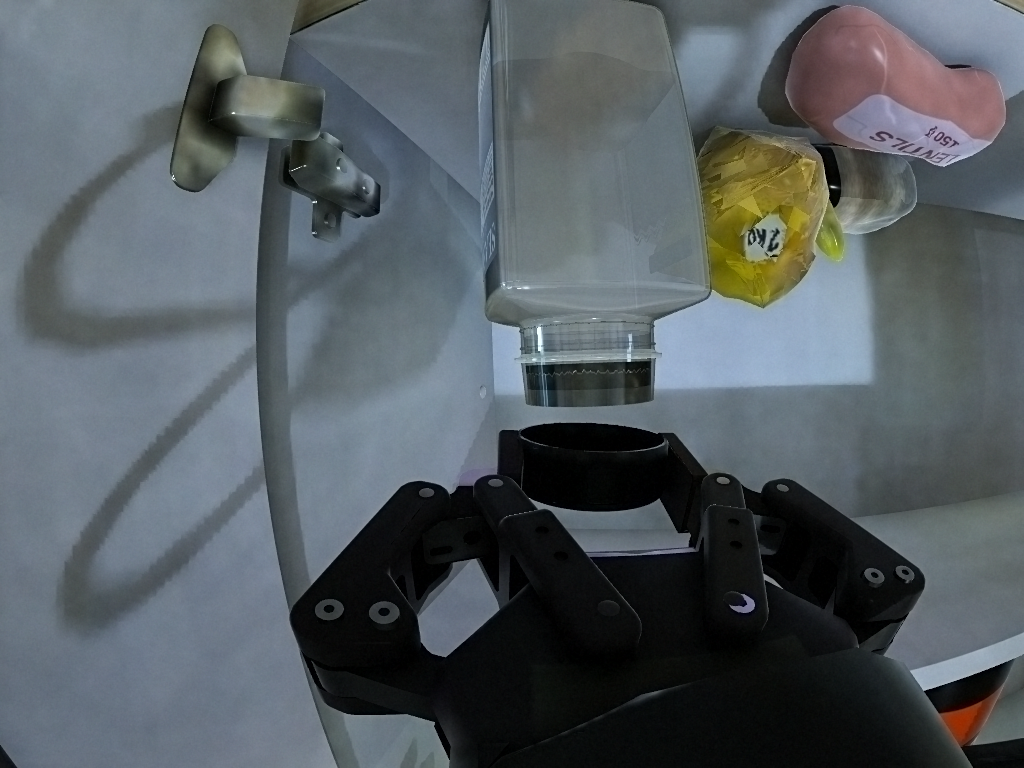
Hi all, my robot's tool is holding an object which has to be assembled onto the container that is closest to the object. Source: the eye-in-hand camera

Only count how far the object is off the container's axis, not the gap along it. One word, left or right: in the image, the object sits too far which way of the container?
right
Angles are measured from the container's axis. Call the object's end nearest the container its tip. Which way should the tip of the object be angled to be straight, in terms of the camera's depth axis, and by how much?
Away from the camera, 2°
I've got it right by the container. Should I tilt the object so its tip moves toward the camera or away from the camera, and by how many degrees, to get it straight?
Tip away from the camera, 2°
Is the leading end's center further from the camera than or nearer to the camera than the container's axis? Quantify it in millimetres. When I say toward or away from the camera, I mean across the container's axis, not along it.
Unclear from this view: probably between 21.0 mm nearer and 1.0 mm nearer. A closer look or another angle would help.
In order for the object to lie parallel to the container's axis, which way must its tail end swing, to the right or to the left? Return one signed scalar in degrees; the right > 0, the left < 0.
5
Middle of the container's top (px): [589, 401]
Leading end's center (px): [592, 435]
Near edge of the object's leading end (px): [592, 452]
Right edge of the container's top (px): [653, 399]
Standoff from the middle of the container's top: 11.3 mm
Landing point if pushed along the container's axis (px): [591, 403]
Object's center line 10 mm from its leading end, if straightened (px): [592, 462]
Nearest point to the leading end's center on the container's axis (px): [590, 430]
